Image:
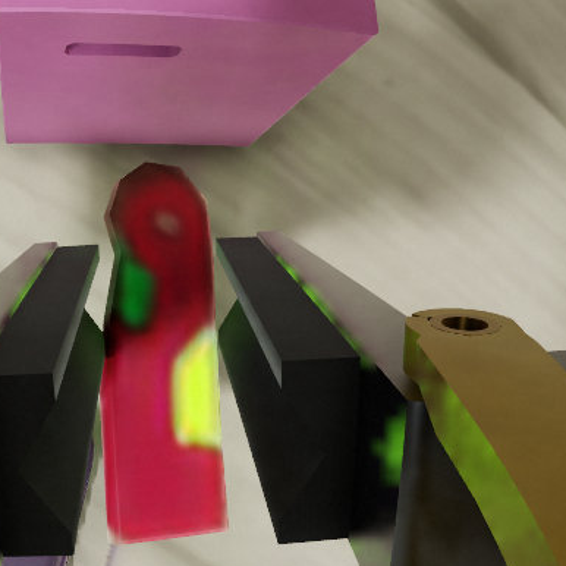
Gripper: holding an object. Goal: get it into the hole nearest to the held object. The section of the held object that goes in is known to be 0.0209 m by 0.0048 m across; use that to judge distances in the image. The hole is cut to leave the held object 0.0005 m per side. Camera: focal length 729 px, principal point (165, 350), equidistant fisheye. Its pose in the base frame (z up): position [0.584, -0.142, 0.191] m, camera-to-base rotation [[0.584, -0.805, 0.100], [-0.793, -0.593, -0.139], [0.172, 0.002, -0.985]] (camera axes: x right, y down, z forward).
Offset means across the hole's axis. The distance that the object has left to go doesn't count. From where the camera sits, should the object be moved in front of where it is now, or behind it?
in front

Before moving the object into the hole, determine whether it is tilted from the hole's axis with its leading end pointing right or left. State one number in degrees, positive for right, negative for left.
-1

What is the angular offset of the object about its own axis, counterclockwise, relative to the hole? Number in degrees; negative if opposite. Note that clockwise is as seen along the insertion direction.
-11

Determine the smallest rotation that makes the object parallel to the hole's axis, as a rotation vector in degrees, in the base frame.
[0, 0, -1]

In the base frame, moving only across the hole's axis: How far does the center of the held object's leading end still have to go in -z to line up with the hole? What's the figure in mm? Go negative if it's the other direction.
-7.0

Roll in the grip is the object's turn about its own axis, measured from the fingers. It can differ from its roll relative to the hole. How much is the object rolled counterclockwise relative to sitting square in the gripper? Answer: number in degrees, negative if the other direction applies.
-21

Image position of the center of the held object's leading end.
(156, 164)

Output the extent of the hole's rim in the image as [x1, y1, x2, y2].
[64, 43, 182, 57]

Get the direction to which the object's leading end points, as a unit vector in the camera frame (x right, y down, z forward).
[-0.04, -1.00, -0.02]

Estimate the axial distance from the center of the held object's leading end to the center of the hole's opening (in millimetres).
20.5 mm

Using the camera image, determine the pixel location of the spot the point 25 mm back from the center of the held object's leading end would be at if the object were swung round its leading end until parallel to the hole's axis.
(160, 294)

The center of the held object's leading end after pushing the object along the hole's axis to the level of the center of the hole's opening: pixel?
(153, 64)
